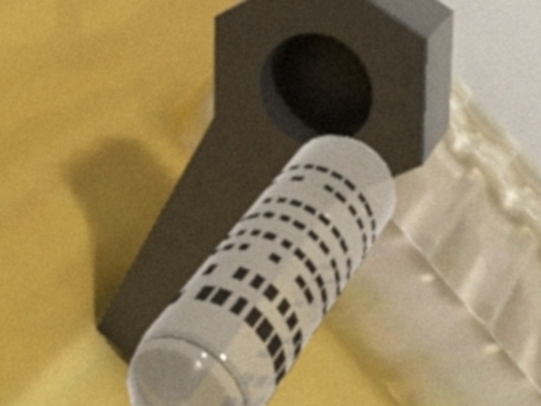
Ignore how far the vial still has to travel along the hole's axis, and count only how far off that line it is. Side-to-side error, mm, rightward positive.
8 mm
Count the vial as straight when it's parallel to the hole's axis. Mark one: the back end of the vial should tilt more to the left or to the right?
right
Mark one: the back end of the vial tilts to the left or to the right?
left
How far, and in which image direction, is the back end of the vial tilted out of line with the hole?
7° to the left
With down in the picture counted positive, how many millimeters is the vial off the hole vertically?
12 mm
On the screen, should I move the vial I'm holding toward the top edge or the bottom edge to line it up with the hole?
top
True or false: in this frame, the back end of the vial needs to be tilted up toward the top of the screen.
True
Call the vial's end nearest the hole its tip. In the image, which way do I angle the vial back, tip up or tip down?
Tip down
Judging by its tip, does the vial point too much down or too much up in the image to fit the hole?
up
